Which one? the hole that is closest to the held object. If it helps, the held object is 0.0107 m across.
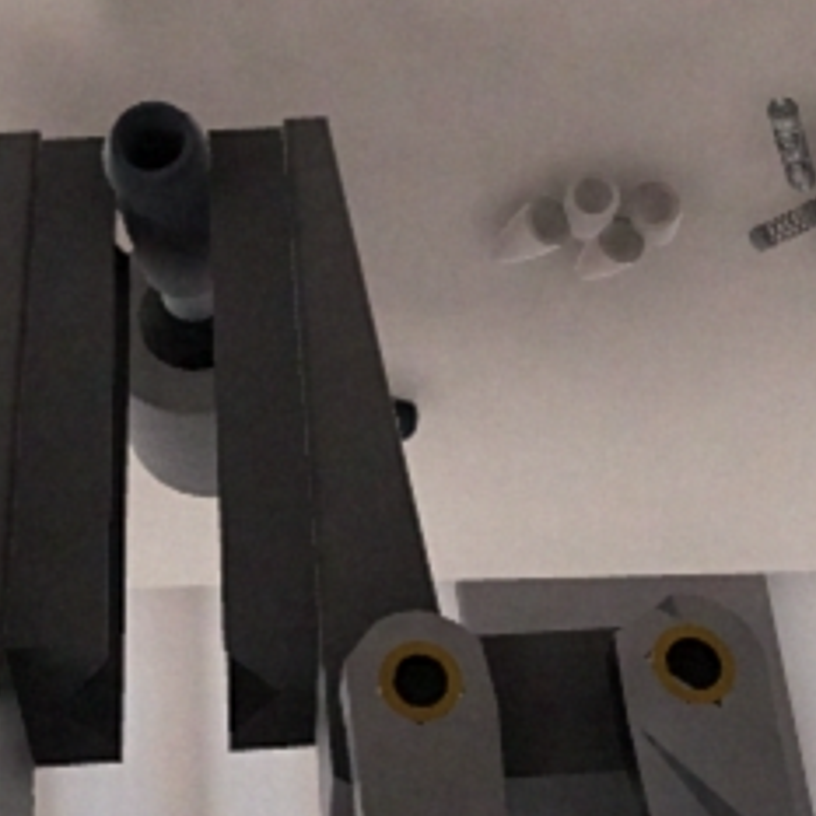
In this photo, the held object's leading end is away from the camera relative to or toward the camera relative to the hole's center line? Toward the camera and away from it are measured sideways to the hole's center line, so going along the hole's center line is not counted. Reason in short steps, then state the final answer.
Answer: Leading end at (194, 289), hole at (196, 315)
Gap along the axis ≈ 21.7 mm
Pushed straight in, it lands at (209, 359)
Its miss has a component of 45.5 px toward the camera
Scale that way ≈ 6.82 px/mm
Offset = 45.5 / 6.82 = 6.7 mm
Final answer: Toward
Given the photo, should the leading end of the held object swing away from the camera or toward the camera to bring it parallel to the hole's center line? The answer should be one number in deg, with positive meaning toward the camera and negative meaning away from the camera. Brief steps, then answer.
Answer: Leading end at (194, 289)
50 mm back along its center line: (152, 141)
If it were straight, that would be at (147, 66)
The difference has a component of 71.1 px toward the camera
At about 8.78 px/mm, that's 71.1 / 8.78 = 8.1 mm
Its back end leans asin(8.1 / 50) = 9° that way, so its leading end points away from the camera
Final answer: 9
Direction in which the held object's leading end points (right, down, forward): [0.01, 0.41, 0.91]
